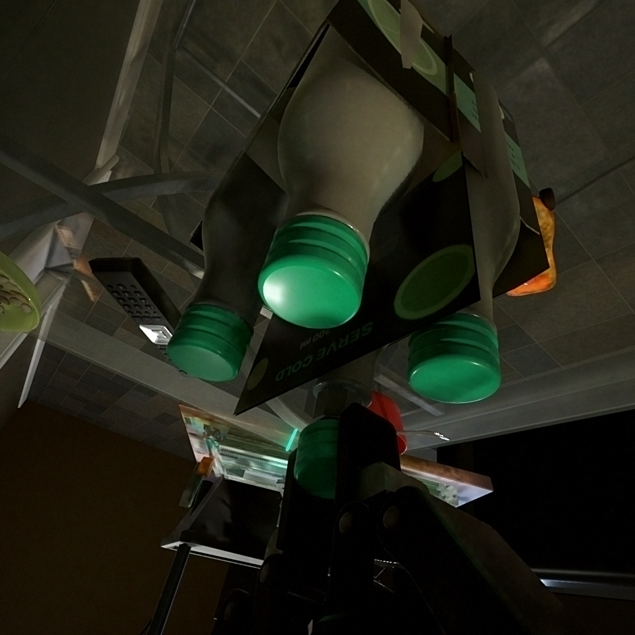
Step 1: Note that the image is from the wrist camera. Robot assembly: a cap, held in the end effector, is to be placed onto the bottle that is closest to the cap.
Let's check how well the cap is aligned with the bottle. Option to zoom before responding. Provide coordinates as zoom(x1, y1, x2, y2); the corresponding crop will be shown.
zoom(280, 380, 430, 530)
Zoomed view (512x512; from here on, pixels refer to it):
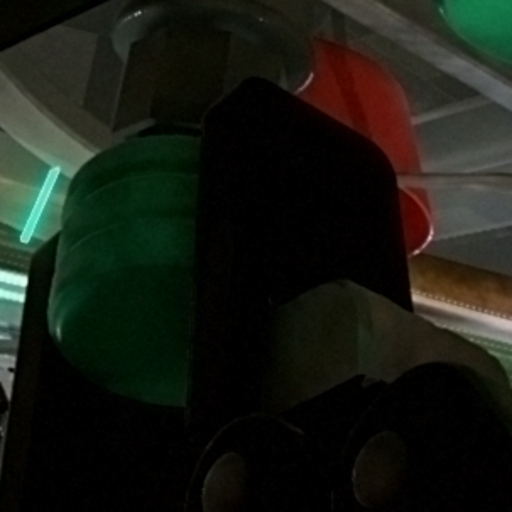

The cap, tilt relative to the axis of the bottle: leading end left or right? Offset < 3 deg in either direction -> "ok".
left

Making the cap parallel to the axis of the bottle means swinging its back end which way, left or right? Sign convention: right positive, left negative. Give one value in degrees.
-5

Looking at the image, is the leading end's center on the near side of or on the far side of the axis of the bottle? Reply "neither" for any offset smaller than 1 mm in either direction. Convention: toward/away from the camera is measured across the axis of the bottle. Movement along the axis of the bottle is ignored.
near side

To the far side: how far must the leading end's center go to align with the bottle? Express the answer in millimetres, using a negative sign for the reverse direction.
9

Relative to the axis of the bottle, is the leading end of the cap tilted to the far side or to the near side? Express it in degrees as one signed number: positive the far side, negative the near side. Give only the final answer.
17

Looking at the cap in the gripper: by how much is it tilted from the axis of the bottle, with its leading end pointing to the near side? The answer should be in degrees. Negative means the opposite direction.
-17

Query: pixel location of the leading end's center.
(181, 210)

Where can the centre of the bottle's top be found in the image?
(192, 156)

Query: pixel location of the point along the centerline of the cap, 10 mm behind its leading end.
(175, 293)

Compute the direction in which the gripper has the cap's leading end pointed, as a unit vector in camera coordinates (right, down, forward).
[0.09, -0.58, 0.81]

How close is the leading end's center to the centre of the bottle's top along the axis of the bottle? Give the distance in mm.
10 mm

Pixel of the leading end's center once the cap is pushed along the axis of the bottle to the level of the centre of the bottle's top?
(196, 124)
